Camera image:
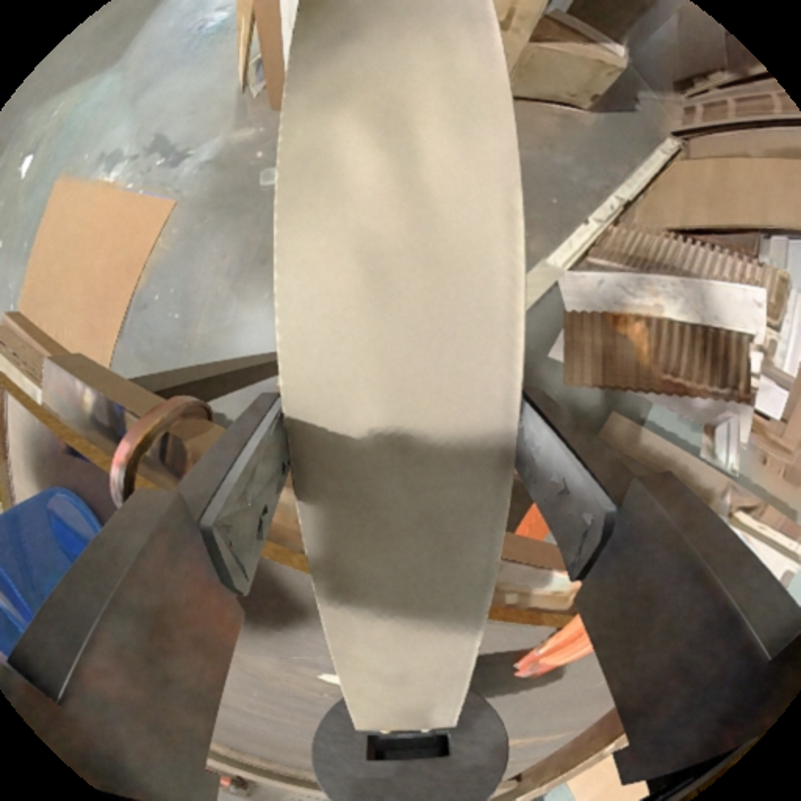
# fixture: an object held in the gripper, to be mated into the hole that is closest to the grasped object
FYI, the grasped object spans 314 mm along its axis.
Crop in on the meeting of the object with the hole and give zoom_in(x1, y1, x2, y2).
zoom_in(220, 340, 680, 800)
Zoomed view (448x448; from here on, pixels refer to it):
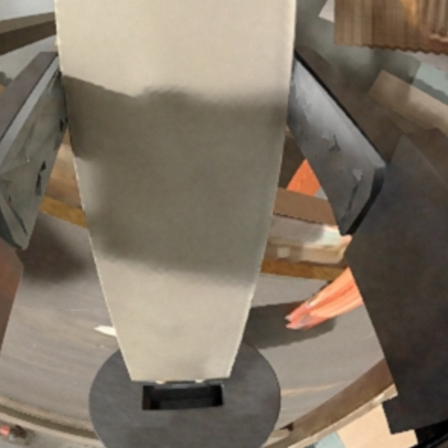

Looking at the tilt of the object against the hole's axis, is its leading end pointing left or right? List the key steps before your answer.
Leading end at (180, 377)
50 mm back along its center line: (179, 339)
If it were straight, that would be at (170, 332)
The difference has a component of 7.9 px right
At about 2.43 px/mm, that's 7.9 / 2.43 = 3.3 mm
Its rear end leans asin(3.3 / 50) = 4° that way, so its leading end points left
Final answer: left

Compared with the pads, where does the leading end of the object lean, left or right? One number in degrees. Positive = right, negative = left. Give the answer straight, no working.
0

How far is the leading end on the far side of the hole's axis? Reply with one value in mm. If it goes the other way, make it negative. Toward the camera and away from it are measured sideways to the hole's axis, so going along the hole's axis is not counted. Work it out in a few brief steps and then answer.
Leading end at (180, 377), hole at (183, 396)
Gap along the axis ≈ 46.4 mm
Pushed straight in, it lands at (186, 403)
Its miss has a component of 7.0 px to the near side
Scale that way ≈ 1.29 px/mm
Offset = 7.0 / 1.29 = 5.4 mm
Final answer: -5.4

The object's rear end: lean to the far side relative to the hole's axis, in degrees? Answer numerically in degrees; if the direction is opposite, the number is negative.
-5
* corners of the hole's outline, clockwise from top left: (142, 385), (222, 380), (225, 405), (141, 410)
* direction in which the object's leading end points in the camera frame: [0.01, 0.96, 0.26]
